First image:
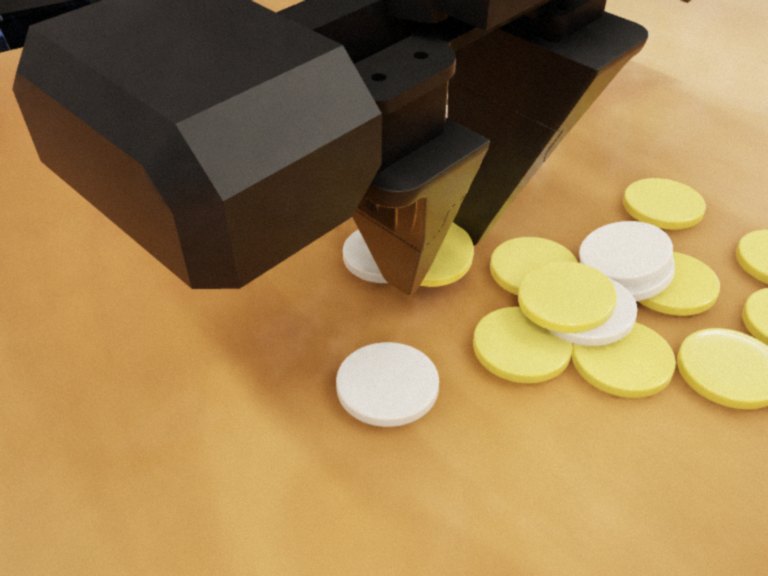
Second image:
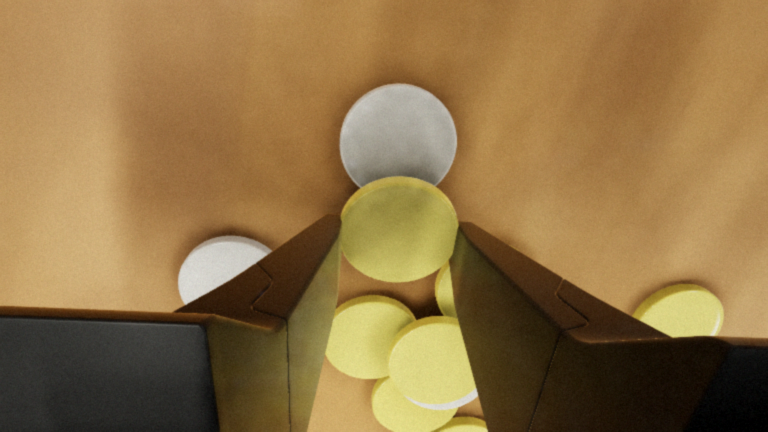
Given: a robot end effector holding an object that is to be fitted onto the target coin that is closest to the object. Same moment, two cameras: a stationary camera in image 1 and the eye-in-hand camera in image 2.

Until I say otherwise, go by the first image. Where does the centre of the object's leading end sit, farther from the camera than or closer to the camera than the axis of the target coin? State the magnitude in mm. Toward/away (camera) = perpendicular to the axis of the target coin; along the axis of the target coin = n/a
11.8 mm closer
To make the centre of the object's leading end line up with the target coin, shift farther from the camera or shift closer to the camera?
Farther
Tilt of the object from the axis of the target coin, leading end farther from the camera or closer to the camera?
Farther
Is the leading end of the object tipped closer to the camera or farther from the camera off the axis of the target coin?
Farther
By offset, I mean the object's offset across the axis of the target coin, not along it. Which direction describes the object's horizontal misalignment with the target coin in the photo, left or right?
Right
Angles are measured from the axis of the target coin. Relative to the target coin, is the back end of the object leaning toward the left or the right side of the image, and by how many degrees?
Toward the right side, 4 degrees
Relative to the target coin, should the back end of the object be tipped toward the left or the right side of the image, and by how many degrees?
Toward the left side, 4 degrees
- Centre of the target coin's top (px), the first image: (385, 248)
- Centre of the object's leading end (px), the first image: (427, 253)
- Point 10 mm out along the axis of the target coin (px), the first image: (385, 223)
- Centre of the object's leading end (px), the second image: (398, 228)
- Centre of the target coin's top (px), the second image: (398, 146)
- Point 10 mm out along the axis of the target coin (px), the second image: (403, 158)
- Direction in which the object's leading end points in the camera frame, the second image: [-0.01, -0.53, 0.85]
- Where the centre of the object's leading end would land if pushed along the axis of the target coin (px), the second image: (394, 215)
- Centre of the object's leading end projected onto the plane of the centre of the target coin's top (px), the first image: (426, 271)
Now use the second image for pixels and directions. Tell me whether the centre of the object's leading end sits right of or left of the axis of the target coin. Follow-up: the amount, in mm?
6.1 mm left
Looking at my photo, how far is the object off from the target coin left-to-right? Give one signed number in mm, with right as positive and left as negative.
-6.1 mm
